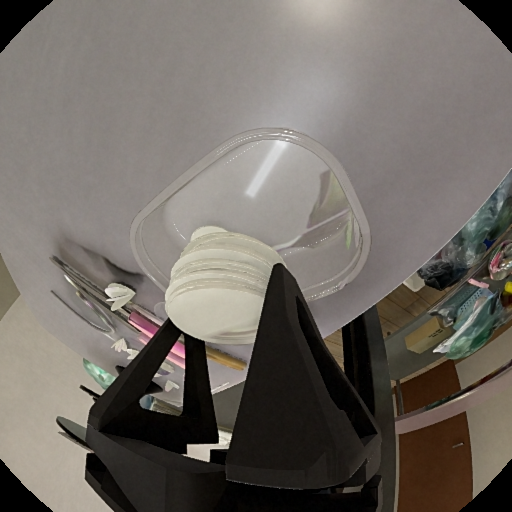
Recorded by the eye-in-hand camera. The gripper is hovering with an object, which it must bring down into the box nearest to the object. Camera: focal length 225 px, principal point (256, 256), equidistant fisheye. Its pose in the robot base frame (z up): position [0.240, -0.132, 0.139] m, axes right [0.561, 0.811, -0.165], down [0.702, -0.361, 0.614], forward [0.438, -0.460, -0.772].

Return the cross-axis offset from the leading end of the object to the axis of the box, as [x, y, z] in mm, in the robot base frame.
[-1.0, 0.1, 0.0]
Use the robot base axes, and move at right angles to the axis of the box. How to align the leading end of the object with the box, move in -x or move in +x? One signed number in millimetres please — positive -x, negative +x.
+1.0
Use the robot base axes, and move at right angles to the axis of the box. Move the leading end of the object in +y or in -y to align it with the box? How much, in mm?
+y, 0.1 mm
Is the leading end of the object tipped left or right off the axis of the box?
Left
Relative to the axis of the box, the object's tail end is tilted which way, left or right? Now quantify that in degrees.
Right, 10.2°
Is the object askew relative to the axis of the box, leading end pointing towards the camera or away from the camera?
Towards
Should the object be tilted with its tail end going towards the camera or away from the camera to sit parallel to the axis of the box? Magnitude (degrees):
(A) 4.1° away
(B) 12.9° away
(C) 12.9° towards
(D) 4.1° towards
D
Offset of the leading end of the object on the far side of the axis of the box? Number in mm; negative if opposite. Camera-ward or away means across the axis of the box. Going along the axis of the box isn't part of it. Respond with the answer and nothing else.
+0.7
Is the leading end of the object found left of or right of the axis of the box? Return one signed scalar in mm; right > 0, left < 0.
+0.7
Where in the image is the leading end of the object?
(230, 269)
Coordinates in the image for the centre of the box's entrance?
(233, 257)
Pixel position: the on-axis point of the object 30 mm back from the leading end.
(223, 321)
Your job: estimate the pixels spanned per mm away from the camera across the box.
1.4
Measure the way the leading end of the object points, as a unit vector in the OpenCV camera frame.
[0.02, -0.72, 0.70]
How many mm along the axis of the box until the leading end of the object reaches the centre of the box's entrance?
9.2 mm
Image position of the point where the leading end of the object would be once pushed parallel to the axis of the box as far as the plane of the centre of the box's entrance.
(234, 258)
